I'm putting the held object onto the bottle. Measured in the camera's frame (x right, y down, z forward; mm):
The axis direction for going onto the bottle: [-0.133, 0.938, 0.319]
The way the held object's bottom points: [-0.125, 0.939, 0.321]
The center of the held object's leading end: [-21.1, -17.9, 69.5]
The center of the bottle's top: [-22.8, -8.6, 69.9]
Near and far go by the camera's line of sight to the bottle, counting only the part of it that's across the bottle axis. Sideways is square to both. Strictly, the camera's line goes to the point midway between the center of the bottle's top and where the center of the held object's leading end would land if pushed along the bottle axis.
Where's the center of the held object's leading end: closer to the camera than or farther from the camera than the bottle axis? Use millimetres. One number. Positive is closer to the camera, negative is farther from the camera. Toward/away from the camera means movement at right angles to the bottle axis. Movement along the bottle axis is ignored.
-2.3
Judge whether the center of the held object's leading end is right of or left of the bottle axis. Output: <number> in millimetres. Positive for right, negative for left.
1.2
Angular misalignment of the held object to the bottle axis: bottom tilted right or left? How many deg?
0°
